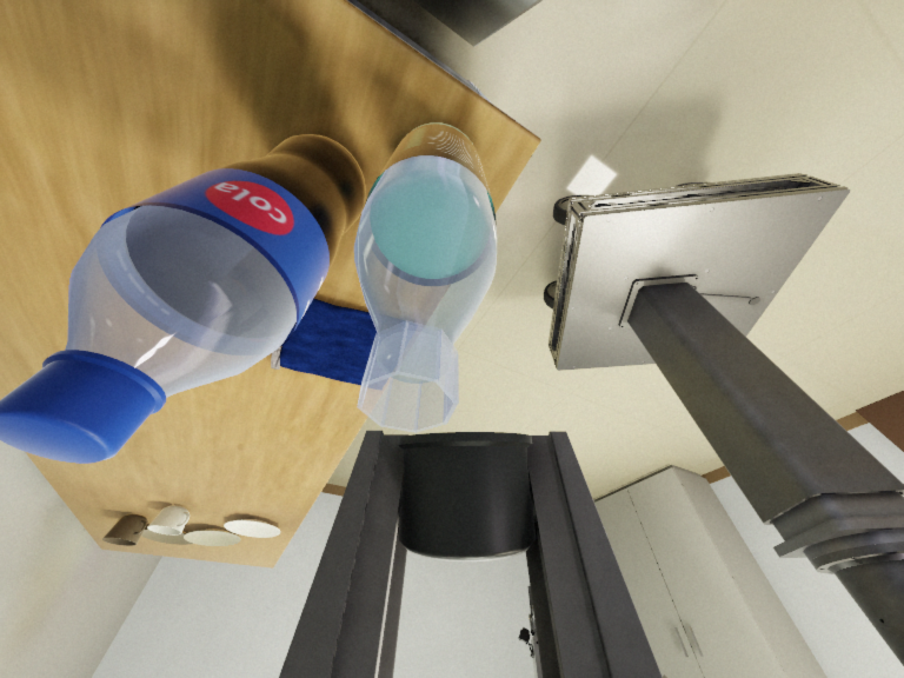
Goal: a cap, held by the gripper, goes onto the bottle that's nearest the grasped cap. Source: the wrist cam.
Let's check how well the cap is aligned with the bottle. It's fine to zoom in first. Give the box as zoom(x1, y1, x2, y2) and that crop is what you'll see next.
zoom(300, 280, 610, 590)
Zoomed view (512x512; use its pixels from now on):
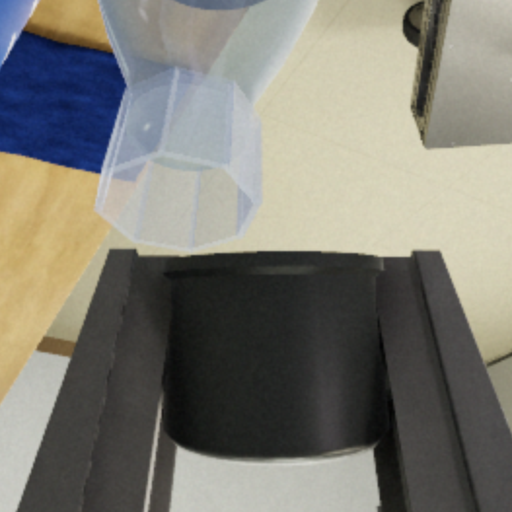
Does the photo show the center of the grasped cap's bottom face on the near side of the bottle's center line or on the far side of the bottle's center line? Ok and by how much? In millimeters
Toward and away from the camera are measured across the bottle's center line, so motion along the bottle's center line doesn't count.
1.5 mm to the far side
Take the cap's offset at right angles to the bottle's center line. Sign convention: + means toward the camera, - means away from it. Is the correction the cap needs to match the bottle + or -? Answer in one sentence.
The correction is +.
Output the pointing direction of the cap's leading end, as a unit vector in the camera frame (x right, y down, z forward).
[-0.01, -0.92, 0.38]
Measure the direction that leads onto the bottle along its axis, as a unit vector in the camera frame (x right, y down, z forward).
[0.00, -0.67, 0.74]
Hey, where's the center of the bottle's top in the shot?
[176, 207]
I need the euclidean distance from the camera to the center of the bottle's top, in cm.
9.8 cm
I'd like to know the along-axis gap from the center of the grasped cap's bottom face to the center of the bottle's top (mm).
9.5
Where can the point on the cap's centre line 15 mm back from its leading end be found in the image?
[274, 358]
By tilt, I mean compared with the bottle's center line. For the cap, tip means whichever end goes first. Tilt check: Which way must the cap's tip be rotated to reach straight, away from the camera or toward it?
The tip must be rotated 25° away from the camera.
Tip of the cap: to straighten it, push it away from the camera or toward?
Away
